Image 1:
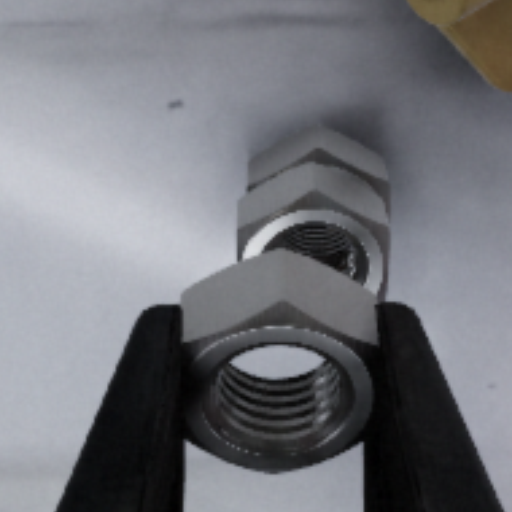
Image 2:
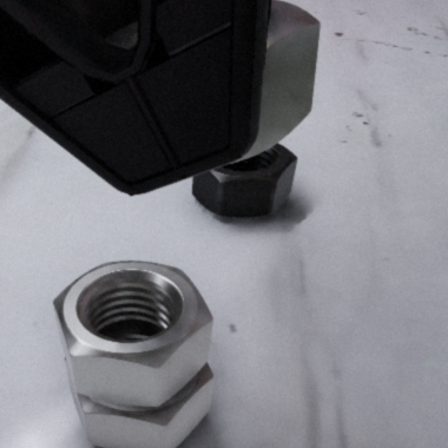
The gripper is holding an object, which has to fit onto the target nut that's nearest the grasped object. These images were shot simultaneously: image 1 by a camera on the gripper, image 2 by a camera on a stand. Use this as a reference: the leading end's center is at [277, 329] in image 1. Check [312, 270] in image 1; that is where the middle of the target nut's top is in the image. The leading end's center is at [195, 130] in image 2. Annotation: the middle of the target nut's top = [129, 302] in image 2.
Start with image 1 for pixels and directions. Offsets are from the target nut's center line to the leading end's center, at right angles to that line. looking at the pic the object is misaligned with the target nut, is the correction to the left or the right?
to the right
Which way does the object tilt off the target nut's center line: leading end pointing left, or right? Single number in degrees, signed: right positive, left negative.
0.7
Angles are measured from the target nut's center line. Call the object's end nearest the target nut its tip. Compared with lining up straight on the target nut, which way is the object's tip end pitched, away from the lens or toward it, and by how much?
Toward the lens, 5.6°
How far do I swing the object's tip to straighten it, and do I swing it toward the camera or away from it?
5.6°, away from the camera
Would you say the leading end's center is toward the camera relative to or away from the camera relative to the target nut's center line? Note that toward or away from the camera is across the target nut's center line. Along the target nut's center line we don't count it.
toward
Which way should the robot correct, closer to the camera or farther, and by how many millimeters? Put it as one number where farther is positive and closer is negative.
+8.7 mm
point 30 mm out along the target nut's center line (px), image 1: [324, 401]
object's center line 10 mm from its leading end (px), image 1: [277, 387]
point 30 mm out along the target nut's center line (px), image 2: [122, 123]
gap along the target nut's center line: 26.5 mm
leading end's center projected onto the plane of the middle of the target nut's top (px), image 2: [186, 284]
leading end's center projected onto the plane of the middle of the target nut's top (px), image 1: [274, 223]
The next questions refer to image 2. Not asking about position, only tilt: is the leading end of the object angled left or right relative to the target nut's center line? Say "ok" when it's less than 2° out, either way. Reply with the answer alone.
right
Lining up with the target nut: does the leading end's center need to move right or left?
left
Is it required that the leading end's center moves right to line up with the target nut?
no
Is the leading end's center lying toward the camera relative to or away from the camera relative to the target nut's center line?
away
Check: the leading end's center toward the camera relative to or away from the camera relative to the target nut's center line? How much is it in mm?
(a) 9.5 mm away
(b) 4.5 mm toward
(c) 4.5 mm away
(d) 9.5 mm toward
c
